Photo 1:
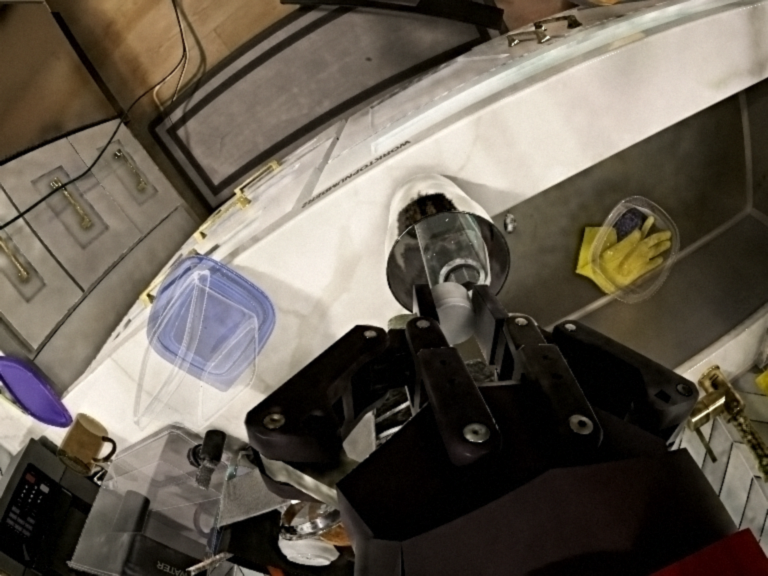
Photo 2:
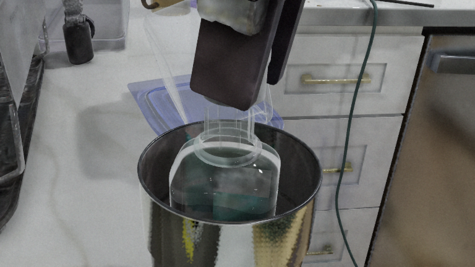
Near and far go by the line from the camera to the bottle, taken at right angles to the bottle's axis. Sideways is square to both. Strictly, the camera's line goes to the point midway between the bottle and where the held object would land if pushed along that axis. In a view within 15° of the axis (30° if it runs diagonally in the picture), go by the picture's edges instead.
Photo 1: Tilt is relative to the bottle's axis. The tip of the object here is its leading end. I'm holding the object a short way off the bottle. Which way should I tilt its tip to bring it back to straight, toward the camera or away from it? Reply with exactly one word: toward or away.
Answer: toward
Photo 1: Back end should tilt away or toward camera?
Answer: away
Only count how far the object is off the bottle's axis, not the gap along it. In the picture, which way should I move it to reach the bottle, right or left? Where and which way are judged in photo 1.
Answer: right
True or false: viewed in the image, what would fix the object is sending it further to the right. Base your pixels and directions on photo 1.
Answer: True
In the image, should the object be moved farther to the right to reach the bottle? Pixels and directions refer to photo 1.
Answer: Yes
